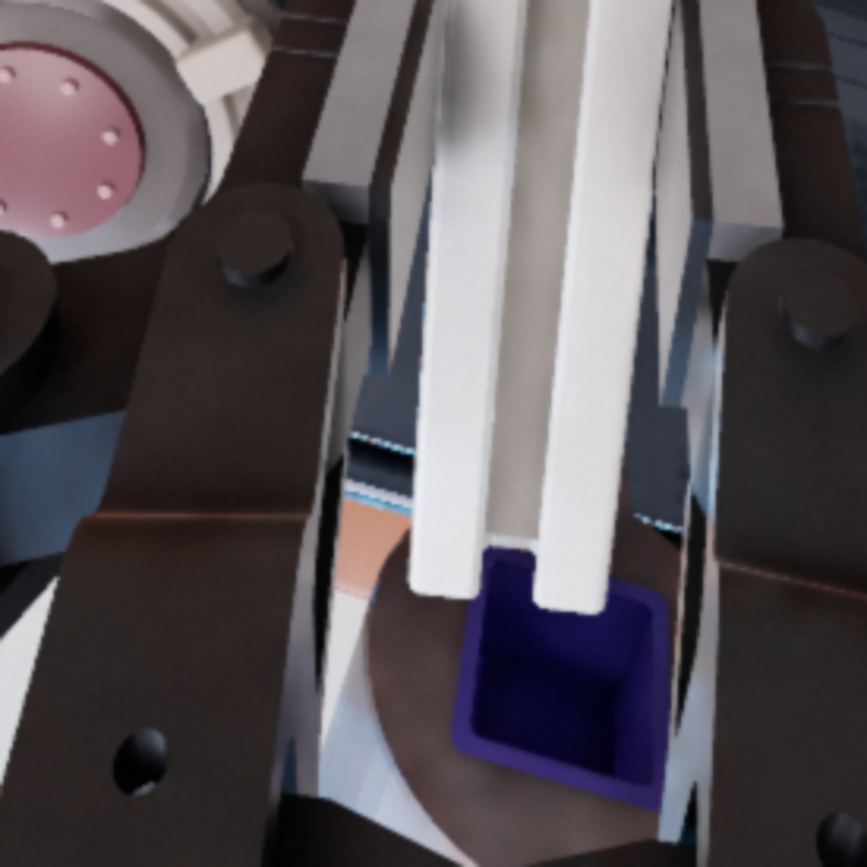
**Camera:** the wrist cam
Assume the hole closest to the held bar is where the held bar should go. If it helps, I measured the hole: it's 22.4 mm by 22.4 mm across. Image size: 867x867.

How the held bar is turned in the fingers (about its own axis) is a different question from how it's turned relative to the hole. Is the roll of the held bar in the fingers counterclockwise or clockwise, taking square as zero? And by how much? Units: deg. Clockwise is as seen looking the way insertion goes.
0 degrees
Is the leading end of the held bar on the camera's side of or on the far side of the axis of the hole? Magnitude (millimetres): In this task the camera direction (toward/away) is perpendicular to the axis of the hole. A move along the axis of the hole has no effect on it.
Camera's side, 10.1 mm
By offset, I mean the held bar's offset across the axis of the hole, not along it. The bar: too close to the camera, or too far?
Too close
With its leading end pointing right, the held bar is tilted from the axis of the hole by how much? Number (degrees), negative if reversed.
11
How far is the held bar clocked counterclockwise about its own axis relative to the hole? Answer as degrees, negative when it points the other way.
1
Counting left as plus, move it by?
-11.9 mm
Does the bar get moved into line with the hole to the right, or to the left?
right
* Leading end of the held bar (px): (513, 513)
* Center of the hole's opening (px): (566, 665)
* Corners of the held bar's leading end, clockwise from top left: (433, 424), (606, 444), (605, 615), (406, 591)
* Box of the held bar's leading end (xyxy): [406, 424, 606, 615]
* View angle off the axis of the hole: 39 degrees
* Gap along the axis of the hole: 28.0 mm
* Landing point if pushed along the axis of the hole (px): (451, 688)
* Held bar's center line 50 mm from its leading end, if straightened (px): (640, 150)
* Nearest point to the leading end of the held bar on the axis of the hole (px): (631, 496)
